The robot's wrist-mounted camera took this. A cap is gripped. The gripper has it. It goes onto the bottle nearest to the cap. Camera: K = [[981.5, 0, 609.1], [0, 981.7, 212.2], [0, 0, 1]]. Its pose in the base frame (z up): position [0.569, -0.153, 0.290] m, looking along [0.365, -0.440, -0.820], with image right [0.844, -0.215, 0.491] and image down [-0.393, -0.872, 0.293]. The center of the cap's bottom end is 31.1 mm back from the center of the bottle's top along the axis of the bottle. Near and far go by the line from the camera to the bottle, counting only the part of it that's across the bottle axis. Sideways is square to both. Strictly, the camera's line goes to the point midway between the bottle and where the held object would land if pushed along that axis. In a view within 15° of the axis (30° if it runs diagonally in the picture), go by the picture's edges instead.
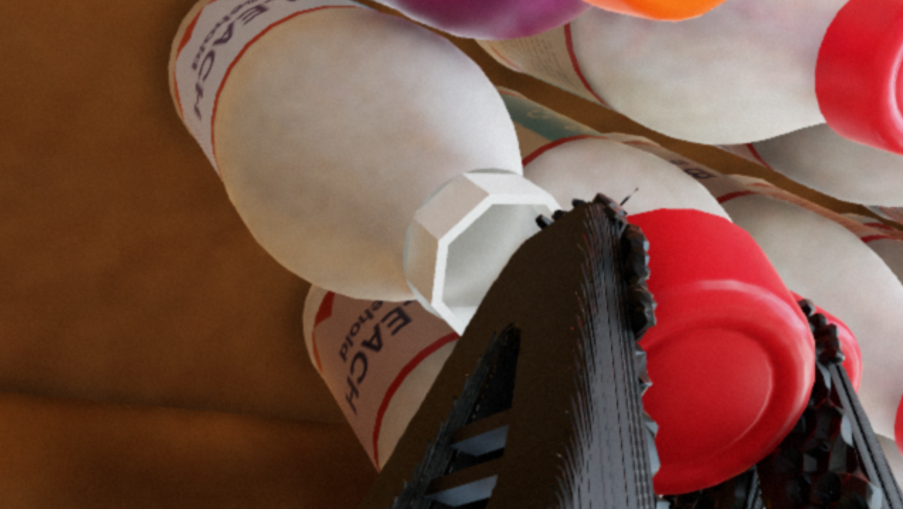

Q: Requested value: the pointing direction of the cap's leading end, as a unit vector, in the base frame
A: [0.30, 0.11, -0.95]
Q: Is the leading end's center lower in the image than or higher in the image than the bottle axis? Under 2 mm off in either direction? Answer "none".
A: higher
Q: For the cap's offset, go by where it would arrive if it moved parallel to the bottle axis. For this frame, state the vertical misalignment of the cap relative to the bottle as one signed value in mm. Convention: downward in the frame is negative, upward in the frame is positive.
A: +6.3 mm
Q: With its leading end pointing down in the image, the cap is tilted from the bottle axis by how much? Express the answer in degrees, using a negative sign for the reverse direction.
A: -18
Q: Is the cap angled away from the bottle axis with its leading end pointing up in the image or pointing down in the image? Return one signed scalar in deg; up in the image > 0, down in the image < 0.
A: +18
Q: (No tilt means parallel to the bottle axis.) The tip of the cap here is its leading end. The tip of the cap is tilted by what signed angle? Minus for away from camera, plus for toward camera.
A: -3°
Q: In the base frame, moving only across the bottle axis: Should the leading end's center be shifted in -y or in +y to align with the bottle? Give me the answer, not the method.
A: -y
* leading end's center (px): (654, 319)
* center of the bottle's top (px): (510, 270)
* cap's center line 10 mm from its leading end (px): (680, 373)
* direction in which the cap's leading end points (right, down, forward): [-0.24, -0.49, 0.84]
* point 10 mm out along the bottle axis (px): (541, 296)
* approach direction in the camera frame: [-0.49, -0.29, 0.82]
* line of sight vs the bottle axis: 32°
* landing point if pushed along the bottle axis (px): (538, 234)
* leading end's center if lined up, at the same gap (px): (621, 363)
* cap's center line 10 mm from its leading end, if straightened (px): (704, 354)
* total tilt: 19°
